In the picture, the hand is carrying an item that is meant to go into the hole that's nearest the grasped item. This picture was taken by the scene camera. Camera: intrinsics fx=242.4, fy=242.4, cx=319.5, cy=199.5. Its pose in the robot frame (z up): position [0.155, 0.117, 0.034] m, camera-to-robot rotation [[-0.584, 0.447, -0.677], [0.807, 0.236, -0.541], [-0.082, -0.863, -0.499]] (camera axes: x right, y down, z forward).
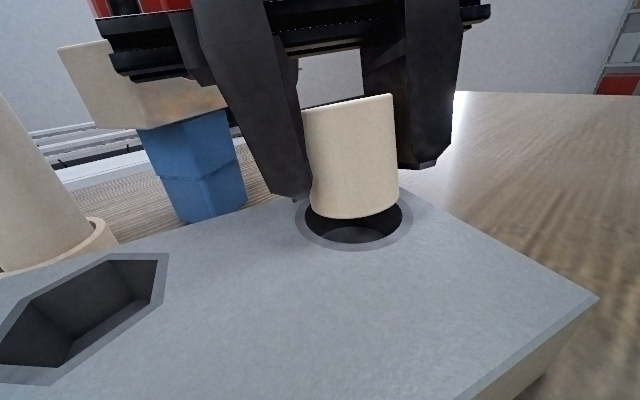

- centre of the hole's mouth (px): (352, 212)
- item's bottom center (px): (354, 199)
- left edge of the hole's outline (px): (305, 212)
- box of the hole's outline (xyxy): [304, 189, 402, 243]
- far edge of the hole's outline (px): (351, 189)
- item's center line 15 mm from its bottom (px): (347, 154)
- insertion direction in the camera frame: [0.08, 0.86, 0.50]
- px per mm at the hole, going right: 3.0
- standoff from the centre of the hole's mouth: 4.7 mm
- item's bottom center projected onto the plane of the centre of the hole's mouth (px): (354, 211)
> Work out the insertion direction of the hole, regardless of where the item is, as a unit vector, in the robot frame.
[0.00, 0.00, -1.00]
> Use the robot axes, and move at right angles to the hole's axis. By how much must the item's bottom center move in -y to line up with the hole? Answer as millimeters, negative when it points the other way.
0.4
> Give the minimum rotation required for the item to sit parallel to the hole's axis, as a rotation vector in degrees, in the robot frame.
[-10, 3, 0]
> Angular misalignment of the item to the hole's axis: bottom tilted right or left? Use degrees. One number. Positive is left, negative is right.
-7
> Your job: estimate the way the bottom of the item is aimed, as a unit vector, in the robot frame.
[0.06, 0.17, -0.98]
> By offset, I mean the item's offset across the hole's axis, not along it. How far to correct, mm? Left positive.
0.7 mm
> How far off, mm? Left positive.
-0.7 mm
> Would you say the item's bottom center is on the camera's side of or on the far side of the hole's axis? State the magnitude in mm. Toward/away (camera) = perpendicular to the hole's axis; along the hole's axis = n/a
0.5 mm to the far side
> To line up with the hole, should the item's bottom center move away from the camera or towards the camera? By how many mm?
0.5 mm towards
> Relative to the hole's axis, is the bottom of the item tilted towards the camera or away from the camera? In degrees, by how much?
8° towards
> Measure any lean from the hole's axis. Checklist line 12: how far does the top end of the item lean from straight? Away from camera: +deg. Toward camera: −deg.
8°
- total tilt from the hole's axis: 10°
